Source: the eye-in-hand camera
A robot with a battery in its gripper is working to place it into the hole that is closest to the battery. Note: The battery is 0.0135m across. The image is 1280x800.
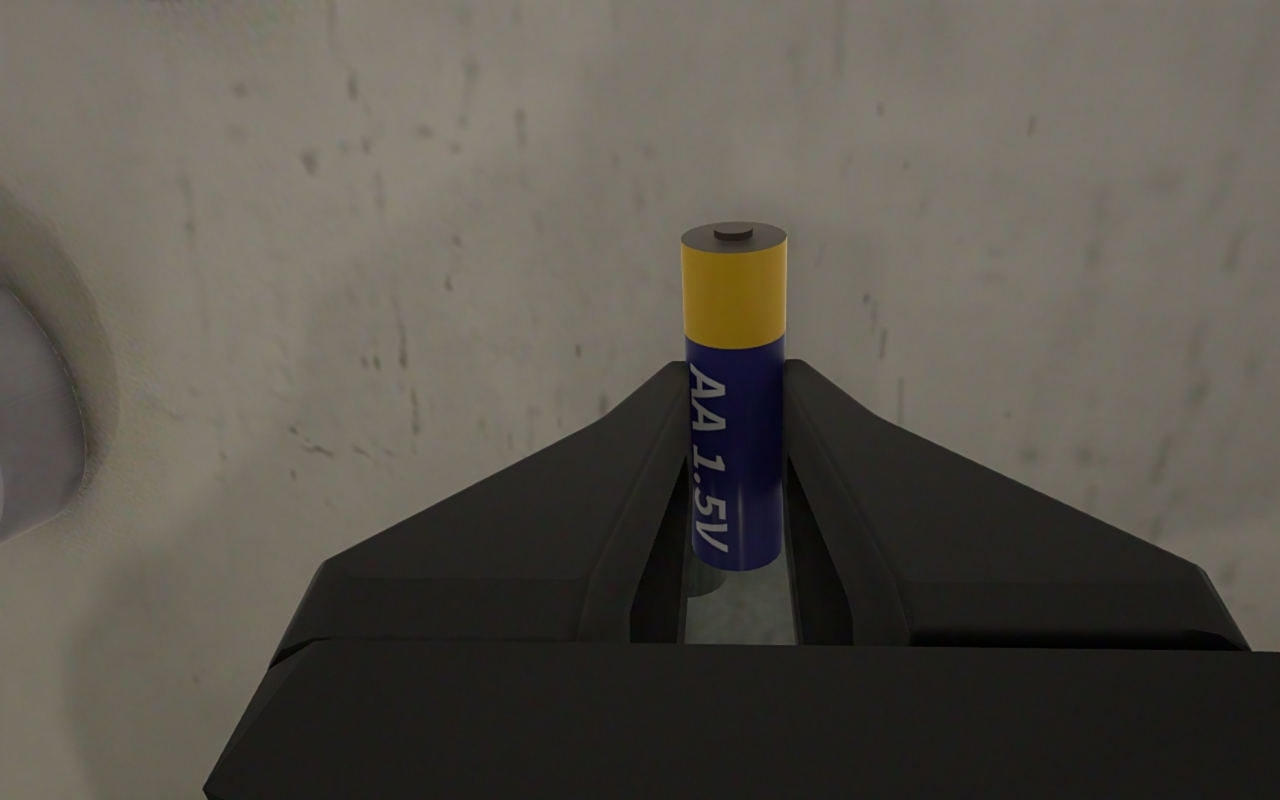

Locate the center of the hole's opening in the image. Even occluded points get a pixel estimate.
(680, 569)
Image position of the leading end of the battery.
(737, 545)
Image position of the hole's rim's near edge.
(676, 597)
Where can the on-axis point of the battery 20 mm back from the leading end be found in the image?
(735, 430)
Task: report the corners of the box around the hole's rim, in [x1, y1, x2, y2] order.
[633, 543, 727, 597]
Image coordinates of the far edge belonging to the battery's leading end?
(737, 519)
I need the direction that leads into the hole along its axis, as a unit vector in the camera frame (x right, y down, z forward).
[-0.03, 0.91, 0.41]
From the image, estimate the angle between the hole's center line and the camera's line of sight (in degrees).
55
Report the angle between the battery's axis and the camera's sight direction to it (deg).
54
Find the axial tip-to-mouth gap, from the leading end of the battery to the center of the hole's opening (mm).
6.9
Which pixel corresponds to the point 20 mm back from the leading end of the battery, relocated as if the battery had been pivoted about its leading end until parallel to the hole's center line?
(747, 427)
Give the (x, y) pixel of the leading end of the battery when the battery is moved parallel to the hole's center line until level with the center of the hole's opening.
(733, 583)
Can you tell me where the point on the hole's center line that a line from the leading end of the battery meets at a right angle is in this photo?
(682, 532)
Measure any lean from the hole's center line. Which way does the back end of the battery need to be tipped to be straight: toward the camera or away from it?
The back end needs to be tipped away from the camera.
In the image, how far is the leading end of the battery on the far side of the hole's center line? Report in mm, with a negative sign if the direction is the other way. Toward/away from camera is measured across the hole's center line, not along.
-2.3
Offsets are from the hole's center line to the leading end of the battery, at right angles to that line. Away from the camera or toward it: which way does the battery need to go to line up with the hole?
away
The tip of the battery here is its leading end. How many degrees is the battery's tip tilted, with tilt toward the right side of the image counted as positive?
5°
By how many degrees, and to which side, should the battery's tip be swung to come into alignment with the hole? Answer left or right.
5 degrees, left
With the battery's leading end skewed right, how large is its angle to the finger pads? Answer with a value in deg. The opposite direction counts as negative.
0
